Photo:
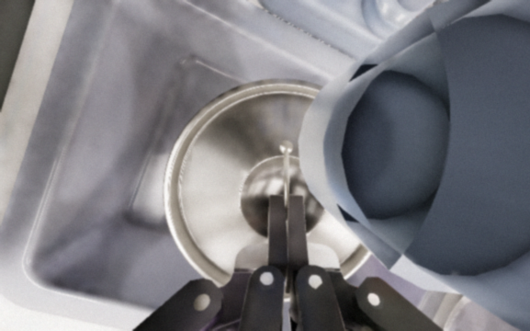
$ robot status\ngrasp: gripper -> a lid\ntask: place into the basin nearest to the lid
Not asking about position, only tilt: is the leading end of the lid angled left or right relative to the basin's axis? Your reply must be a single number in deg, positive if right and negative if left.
+2.7
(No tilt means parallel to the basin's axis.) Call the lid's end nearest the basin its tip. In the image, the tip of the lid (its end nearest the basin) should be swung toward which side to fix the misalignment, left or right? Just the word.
left
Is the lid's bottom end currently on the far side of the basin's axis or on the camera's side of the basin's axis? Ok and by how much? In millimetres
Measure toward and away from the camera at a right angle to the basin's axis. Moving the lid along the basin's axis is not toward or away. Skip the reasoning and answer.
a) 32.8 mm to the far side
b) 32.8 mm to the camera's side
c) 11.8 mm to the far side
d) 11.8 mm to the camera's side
d
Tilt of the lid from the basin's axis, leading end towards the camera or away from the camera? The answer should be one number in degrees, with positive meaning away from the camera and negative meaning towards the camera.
+1.7
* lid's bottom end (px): (283,194)
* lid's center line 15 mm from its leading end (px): (284,202)
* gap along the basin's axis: 2.2 mm
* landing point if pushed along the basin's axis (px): (282,193)
